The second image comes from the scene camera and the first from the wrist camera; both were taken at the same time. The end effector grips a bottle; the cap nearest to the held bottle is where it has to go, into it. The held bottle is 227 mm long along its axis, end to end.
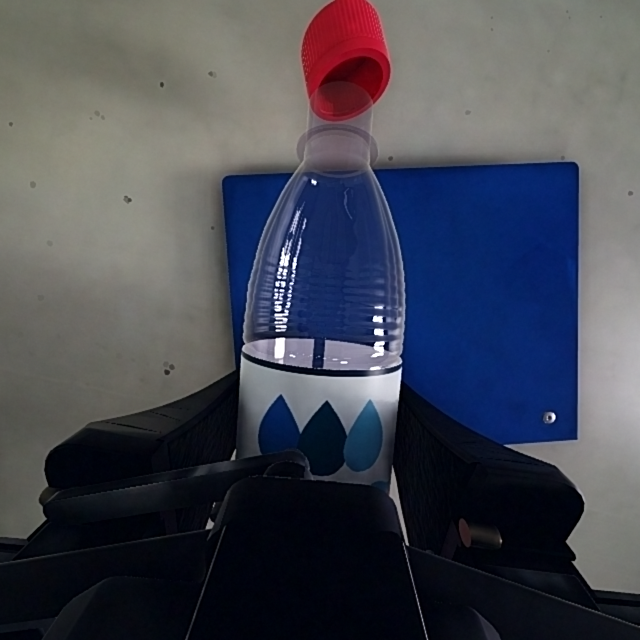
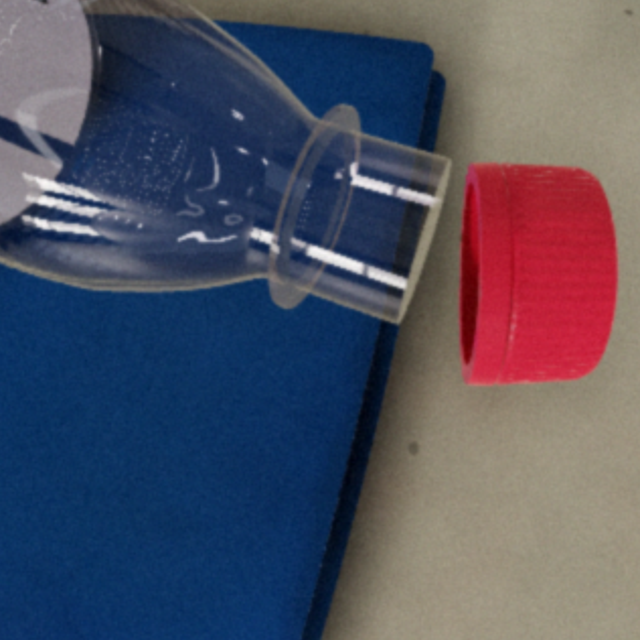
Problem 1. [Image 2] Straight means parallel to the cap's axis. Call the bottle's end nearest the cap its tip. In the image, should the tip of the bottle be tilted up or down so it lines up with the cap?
up

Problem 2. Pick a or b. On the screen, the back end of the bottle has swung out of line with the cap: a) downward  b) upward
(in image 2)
b

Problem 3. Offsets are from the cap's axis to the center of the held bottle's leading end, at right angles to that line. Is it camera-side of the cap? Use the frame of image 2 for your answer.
No.

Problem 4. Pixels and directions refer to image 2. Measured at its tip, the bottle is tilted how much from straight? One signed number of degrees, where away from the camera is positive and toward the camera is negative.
-4.4°

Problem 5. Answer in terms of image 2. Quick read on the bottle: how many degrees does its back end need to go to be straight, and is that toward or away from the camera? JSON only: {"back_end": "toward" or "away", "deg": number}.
{"back_end": "toward", "deg": 4.4}

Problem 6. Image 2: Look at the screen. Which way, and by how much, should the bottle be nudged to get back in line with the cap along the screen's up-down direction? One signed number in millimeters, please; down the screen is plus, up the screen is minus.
+4.4 mm

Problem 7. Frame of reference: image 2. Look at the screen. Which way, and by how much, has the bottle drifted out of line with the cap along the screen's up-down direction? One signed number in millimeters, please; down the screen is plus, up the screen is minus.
-4.4 mm
